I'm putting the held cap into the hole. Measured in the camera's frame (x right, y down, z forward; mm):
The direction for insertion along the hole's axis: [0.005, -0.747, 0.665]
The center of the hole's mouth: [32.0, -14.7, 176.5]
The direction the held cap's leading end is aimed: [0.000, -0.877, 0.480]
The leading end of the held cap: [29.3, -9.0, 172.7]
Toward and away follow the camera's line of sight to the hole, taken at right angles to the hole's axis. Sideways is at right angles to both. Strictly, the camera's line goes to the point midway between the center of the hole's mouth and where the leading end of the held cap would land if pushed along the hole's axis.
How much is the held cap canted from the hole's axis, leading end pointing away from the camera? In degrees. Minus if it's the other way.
-13
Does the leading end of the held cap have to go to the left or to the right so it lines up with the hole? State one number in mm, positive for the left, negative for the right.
-3
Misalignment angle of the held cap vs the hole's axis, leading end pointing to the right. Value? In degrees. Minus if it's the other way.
3
